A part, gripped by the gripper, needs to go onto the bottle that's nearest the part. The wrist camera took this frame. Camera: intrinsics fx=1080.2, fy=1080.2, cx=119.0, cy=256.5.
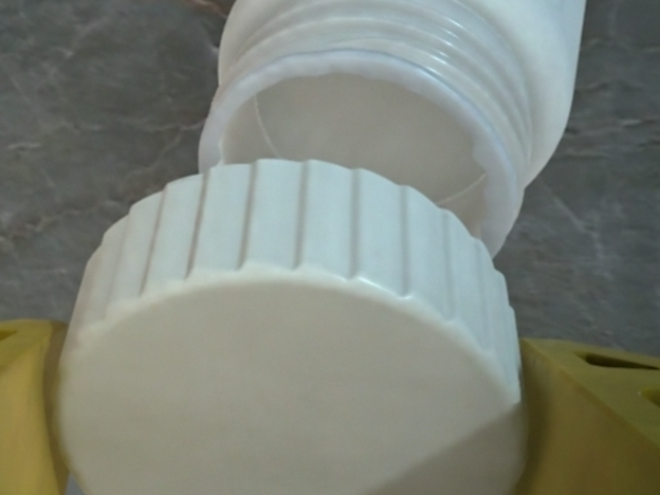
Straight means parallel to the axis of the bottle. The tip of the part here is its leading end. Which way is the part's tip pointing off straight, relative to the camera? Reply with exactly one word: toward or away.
away

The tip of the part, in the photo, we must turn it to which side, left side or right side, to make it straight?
right

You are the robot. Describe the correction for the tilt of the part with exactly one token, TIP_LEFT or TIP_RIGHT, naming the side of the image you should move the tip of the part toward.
TIP_RIGHT
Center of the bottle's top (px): x=346, y=194
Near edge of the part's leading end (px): x=343, y=163
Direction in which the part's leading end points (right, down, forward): [0.17, -0.63, 0.76]
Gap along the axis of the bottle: 23.6 mm
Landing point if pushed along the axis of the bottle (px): x=339, y=190
